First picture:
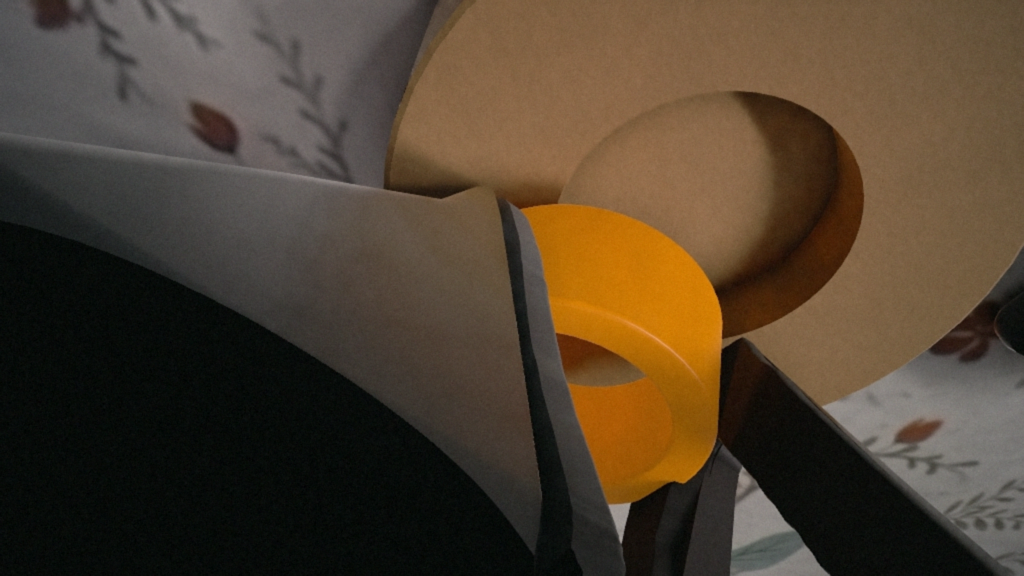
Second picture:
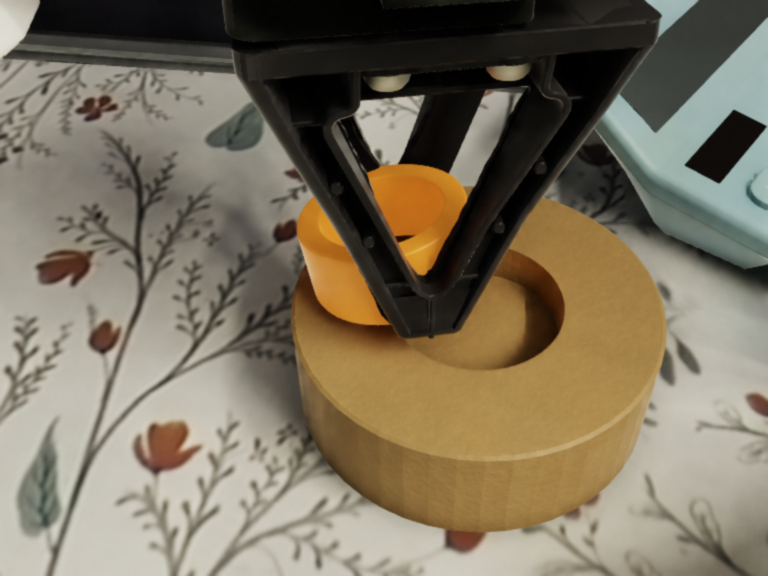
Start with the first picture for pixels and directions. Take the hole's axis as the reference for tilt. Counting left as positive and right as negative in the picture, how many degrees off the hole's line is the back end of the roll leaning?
12°
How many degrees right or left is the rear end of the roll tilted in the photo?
12° left.
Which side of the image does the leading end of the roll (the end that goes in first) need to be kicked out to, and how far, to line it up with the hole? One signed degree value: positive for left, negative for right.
12°
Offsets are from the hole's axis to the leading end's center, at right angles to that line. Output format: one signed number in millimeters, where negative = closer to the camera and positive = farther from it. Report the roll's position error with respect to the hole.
6.5
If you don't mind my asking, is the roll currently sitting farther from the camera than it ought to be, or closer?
farther
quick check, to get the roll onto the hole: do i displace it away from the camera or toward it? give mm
toward the camera, 6.5 mm
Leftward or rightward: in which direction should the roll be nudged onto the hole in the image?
Rightward
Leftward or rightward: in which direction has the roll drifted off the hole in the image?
Leftward
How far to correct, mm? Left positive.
-18.5 mm
